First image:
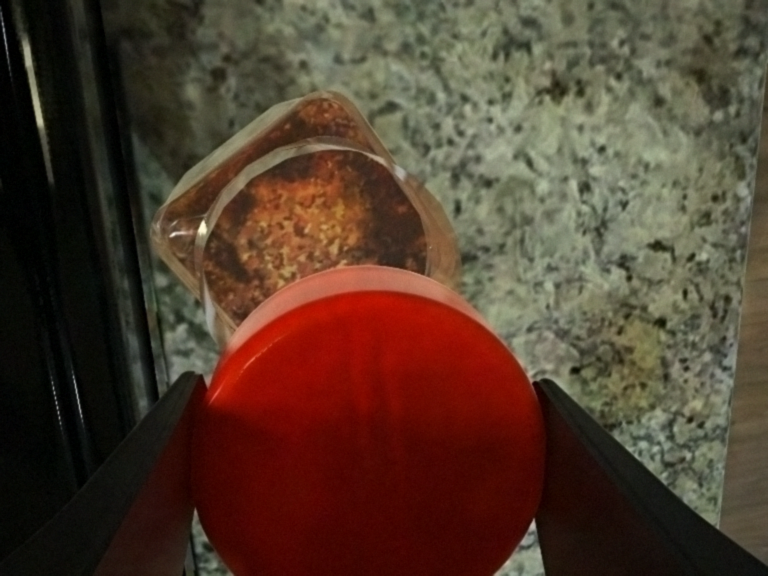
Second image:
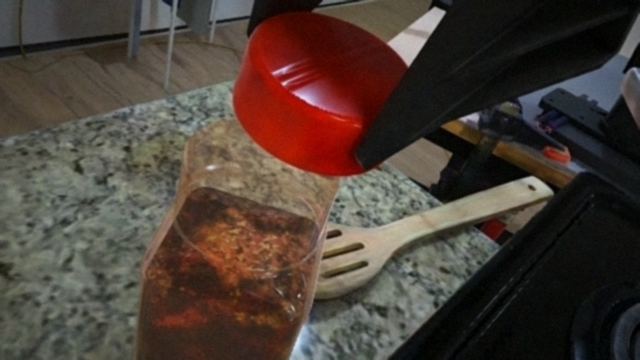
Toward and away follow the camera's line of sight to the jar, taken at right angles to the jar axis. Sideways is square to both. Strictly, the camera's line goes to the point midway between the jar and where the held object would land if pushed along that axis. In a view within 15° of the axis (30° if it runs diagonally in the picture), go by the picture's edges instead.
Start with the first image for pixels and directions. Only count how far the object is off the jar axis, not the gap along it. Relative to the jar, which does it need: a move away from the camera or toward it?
toward
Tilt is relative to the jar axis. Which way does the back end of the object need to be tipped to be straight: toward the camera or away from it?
The back end needs to be tipped away from the camera.
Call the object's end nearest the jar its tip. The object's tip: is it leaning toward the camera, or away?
away
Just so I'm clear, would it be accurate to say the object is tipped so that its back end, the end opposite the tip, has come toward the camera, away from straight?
Yes
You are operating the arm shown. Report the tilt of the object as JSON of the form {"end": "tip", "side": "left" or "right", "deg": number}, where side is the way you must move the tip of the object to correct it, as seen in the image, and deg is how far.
{"end": "tip", "side": "left", "deg": 5}
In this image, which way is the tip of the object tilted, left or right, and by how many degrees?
Right, 5 degrees
